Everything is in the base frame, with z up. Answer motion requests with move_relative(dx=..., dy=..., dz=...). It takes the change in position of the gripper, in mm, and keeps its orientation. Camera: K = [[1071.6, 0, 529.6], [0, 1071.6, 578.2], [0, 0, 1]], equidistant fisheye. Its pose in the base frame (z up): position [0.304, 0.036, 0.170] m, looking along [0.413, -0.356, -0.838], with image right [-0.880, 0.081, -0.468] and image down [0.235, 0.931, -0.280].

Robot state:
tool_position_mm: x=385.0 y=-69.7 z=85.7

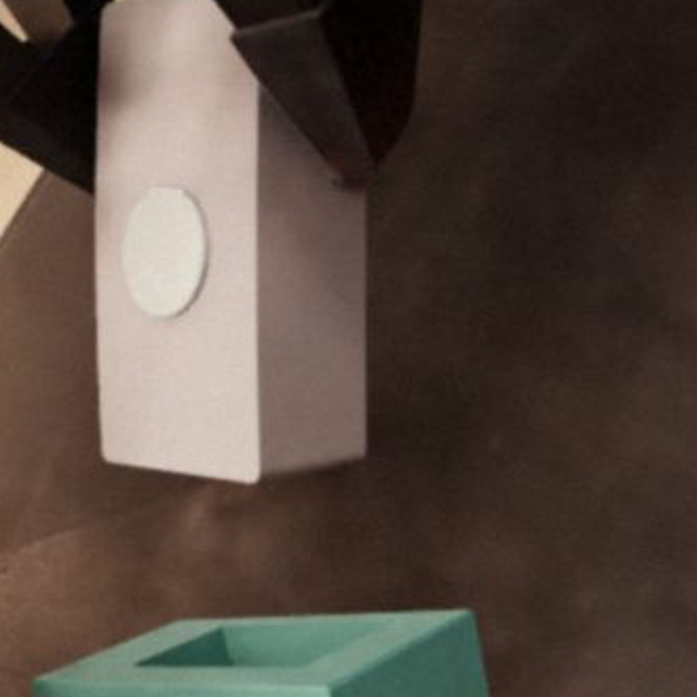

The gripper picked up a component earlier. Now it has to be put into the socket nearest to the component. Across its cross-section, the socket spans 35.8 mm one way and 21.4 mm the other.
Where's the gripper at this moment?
x=385.0 y=-69.7 z=85.7
